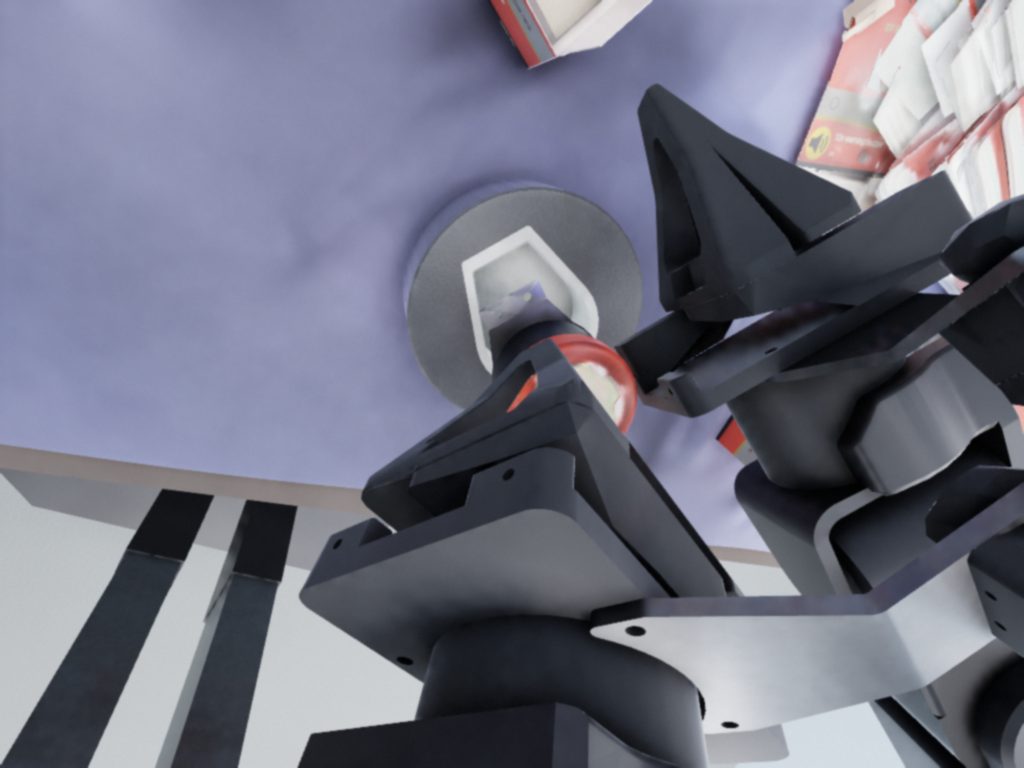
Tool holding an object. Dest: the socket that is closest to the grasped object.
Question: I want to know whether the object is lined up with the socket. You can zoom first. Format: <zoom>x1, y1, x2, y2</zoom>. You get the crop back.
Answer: <zoom>350, 190, 650, 490</zoom>
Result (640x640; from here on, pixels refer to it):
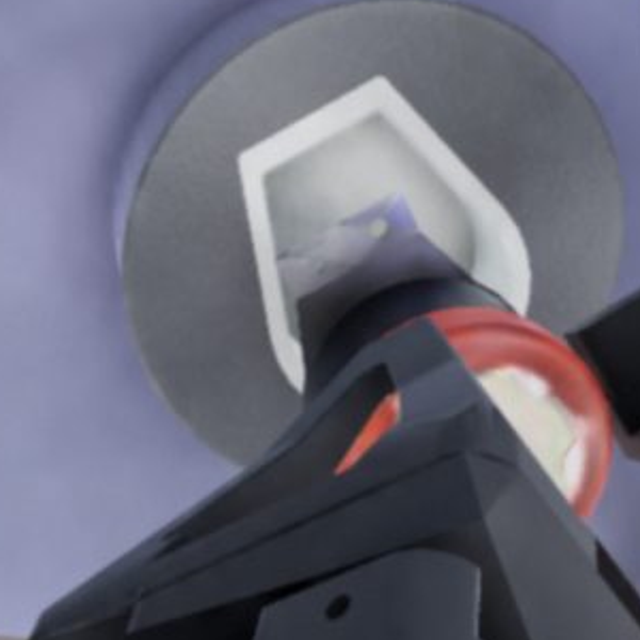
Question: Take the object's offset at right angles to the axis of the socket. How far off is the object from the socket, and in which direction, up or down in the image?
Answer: 8.2 mm down
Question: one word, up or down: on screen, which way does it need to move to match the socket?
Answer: up
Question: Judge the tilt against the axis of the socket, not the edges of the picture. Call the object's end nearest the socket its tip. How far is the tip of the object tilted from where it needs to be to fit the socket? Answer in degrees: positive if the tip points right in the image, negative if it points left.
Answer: +3°
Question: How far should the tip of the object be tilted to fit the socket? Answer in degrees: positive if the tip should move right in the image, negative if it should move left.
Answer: -3°
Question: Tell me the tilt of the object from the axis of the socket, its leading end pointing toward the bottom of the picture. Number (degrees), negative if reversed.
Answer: +5
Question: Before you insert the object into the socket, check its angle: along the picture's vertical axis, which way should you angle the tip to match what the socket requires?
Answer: Up
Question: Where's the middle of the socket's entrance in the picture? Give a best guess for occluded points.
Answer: (387, 273)
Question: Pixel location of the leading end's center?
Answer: (406, 361)
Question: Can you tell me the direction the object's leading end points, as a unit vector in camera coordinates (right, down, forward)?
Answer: [-0.18, -0.38, 0.91]
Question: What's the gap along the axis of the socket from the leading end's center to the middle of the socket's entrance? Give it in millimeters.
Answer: 30.0 mm
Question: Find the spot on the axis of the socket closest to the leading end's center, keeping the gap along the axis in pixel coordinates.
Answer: (428, 322)
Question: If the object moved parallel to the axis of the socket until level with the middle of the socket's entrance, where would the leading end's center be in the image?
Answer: (368, 308)
